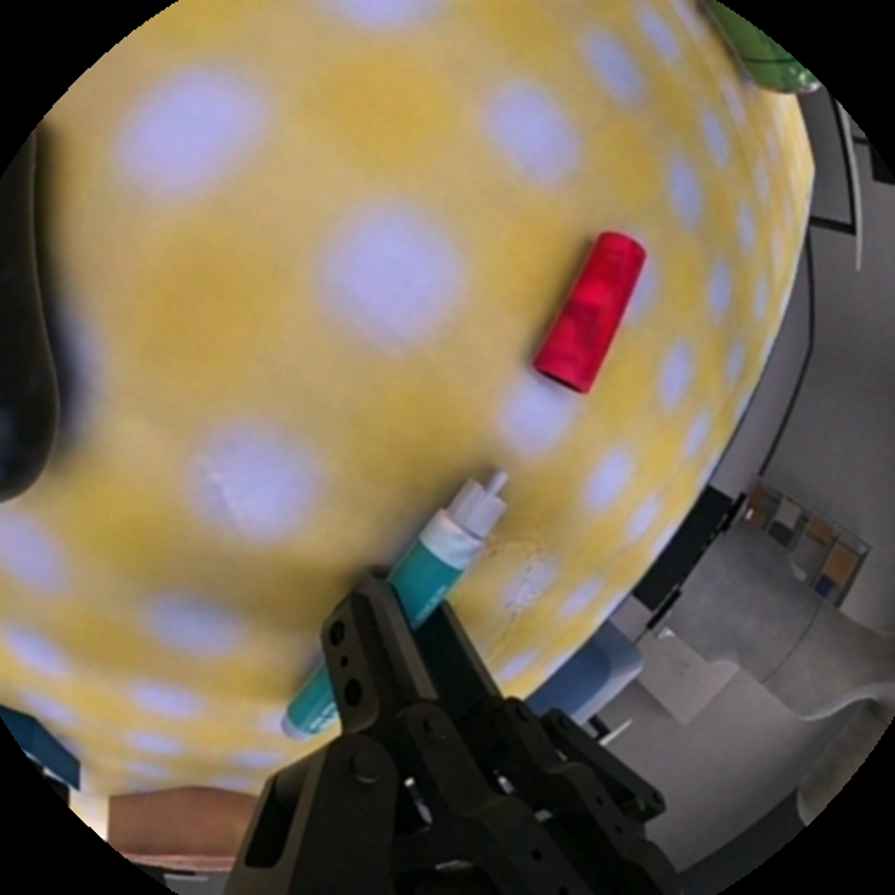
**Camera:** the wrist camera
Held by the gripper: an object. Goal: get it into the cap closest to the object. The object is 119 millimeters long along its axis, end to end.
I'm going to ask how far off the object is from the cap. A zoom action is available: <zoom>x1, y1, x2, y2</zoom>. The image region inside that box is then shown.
<zoom>340, 340, 640, 640</zoom>
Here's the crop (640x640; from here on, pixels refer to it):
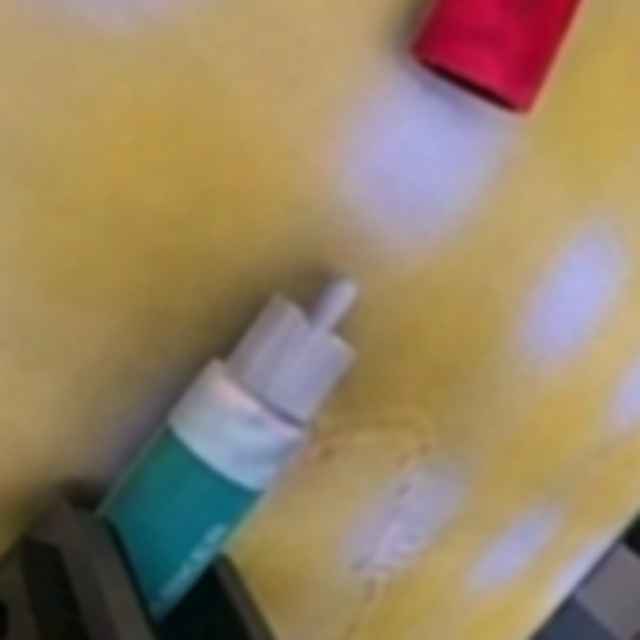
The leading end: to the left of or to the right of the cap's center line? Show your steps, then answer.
Leading end at (352, 276), cap at (467, 84)
Gap along the axis ≈ 27.0 mm
Pushed straight in, it lands at (454, 77)
Its miss has a component of 14.7 px to the left
Scale that way ≈ 8.42 px/mm
Offset = 14.7 / 8.42 = 1.7 mm
So: Left
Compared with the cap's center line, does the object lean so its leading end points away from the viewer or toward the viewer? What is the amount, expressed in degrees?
Away, 13 deg
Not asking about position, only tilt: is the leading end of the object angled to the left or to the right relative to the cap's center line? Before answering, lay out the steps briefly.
Leading end at (352, 276)
30 mm back along its center line: (208, 468)
If it were straight, that would be at (243, 470)
The difference has a component of 30.0 px to the left
At about 7.71 px/mm, that's 30.0 / 7.71 = 3.9 mm
Its tail end leans asin(3.9 / 30) = 7° that way, so its leading end points to the right
So: Right
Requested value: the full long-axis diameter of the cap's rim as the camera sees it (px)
115 px
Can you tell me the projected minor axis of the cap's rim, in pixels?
11 px
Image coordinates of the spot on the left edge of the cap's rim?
(416, 58)
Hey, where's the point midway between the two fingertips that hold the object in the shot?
(116, 608)
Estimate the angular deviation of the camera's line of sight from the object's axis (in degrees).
88 deg
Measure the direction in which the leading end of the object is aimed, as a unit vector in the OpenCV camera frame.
[0.59, -0.81, -0.01]
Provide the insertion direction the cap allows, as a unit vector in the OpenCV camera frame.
[0.43, -0.88, -0.21]
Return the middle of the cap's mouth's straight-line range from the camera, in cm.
9.3 cm
